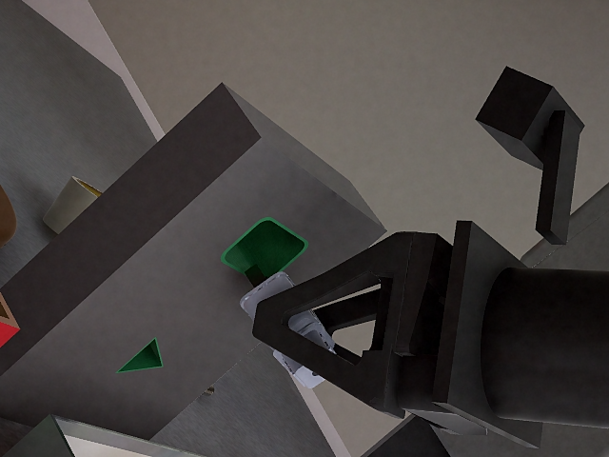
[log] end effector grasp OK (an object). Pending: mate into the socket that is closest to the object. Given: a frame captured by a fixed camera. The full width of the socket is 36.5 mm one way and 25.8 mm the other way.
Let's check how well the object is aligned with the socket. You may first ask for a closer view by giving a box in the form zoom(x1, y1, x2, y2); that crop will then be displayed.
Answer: zoom(170, 150, 380, 360)
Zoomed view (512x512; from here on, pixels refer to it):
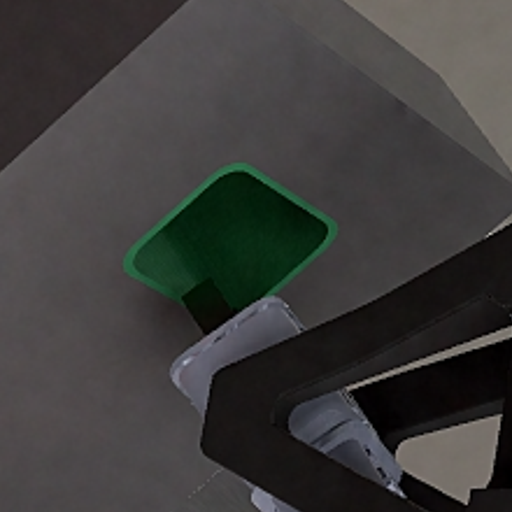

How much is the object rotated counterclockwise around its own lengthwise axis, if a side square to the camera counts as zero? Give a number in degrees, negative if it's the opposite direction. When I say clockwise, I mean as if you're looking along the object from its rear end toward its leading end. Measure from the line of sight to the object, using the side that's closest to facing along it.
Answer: 3.9

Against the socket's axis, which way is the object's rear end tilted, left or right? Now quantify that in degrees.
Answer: right, 0.2°

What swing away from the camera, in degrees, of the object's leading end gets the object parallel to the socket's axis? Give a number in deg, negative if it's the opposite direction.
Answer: 1.0

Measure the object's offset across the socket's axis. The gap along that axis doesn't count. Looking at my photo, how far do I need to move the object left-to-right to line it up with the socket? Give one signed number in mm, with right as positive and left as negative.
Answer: +8.8 mm

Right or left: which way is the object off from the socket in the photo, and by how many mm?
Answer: Left, 8.8 mm

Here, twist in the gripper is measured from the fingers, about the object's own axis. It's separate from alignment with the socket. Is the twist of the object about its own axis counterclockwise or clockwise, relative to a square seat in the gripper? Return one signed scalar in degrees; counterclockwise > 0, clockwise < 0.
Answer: -11.7

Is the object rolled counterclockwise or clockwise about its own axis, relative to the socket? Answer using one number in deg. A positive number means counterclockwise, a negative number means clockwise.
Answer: -11.5

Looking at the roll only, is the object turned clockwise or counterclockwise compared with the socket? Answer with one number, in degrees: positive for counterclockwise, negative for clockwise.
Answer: -11.5

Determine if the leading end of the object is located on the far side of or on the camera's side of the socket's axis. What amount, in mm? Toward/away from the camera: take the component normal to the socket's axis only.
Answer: far side, 4.3 mm

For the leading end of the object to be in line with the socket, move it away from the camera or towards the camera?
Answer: towards

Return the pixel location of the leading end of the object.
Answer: (208, 303)

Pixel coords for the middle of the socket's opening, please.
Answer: (232, 246)

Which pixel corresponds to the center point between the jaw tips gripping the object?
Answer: (260, 428)

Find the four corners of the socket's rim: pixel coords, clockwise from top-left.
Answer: (122, 263), (233, 163), (337, 230), (231, 325)

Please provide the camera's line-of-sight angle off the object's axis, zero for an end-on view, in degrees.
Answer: 58.1°

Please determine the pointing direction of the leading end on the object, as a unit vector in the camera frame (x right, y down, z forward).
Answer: [-0.49, -0.69, 0.54]

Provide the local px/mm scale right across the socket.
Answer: 5.8

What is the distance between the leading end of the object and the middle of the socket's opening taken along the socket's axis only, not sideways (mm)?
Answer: 4.2 mm

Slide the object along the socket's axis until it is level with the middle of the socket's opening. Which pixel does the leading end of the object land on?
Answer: (197, 286)
